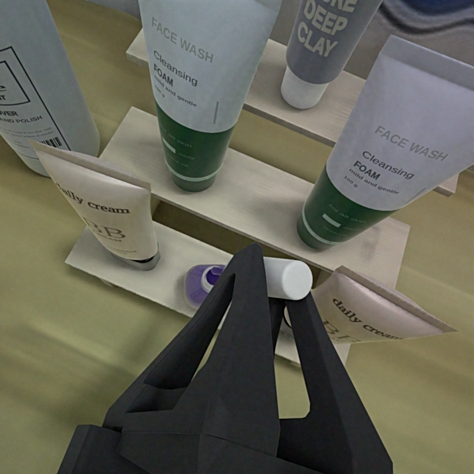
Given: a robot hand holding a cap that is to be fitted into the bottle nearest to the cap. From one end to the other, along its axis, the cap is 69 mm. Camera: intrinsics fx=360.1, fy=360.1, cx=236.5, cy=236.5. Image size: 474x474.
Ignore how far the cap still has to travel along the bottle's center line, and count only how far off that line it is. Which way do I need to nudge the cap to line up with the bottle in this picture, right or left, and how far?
Right, 0.9 mm
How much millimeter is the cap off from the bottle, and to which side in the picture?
0.9 mm to the left
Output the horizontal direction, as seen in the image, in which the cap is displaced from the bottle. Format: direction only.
left
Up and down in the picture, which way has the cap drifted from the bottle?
Up
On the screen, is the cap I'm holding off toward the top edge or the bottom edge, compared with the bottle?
top
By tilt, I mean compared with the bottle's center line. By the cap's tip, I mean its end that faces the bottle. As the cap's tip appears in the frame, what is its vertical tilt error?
Tip tilted up
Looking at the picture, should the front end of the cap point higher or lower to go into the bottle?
lower
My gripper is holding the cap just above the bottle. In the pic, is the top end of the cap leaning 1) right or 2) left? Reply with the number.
1
